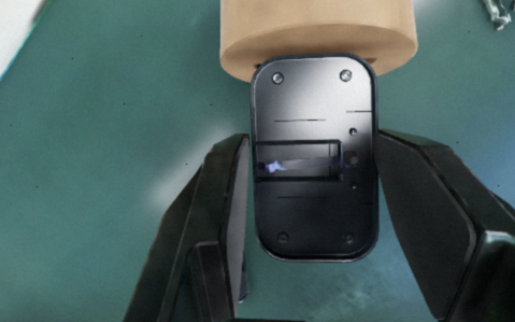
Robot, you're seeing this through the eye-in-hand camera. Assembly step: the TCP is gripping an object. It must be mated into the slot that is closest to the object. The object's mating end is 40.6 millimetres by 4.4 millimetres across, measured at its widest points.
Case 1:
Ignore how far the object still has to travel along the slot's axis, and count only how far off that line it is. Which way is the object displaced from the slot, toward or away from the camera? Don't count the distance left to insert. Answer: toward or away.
toward
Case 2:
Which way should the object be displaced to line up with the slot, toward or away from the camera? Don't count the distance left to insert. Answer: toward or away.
away
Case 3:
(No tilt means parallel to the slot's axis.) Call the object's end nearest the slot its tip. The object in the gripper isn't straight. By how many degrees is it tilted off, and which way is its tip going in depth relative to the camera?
16°, tip toward the camera
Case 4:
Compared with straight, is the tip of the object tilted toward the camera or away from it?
The tip is tilted 16° toward the camera.
